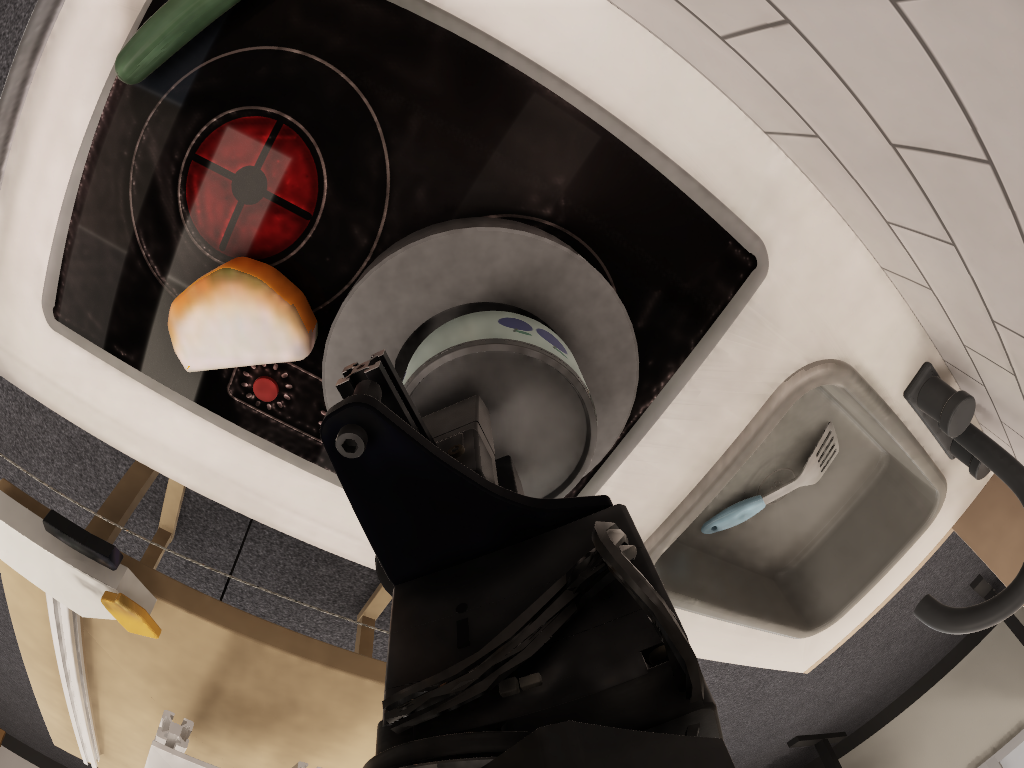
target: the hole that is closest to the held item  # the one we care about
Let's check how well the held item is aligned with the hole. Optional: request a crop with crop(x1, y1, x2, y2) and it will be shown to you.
crop(280, 250, 660, 630)
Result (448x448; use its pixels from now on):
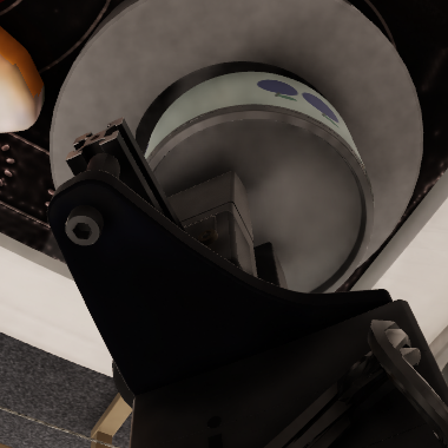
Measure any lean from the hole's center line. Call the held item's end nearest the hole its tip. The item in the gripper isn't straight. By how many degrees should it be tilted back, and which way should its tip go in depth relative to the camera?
2°, tip toward the camera
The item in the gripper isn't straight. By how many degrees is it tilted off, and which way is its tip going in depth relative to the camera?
2°, tip away from the camera
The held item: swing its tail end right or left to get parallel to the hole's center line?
right
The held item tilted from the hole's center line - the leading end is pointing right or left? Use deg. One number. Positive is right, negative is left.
3
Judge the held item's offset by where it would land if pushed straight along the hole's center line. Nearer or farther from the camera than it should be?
farther
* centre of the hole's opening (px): (239, 166)
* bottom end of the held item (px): (250, 174)
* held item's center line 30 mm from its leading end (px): (253, 225)
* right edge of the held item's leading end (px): (356, 159)
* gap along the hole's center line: 5 mm
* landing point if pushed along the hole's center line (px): (249, 166)
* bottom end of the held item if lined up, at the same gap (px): (240, 173)
